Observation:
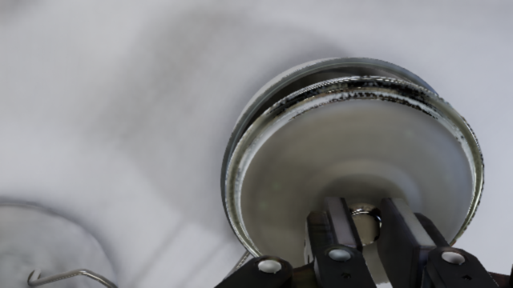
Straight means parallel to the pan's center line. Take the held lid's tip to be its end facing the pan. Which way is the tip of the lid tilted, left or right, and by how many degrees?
Right, 7 degrees
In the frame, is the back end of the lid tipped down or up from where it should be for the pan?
down
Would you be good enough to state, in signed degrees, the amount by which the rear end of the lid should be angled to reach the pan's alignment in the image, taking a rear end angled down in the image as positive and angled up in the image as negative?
-10°
